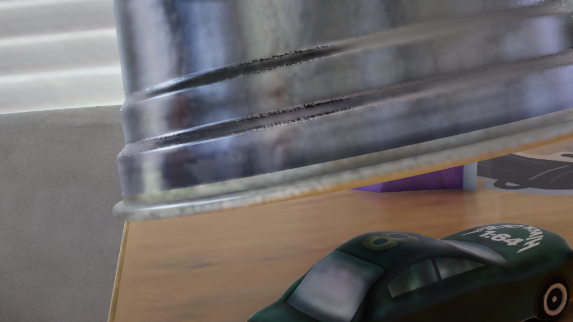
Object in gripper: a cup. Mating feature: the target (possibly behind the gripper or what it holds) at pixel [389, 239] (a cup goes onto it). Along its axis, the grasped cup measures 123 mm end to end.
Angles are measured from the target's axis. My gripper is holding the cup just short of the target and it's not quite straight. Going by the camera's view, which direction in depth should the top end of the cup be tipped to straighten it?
Toward the camera
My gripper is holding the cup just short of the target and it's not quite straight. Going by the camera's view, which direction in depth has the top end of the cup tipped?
Away from the camera
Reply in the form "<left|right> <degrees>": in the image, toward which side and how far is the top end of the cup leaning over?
left 7.2
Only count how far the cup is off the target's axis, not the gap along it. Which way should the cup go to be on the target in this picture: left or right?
right
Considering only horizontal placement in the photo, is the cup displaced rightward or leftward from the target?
It's displaced leftward.
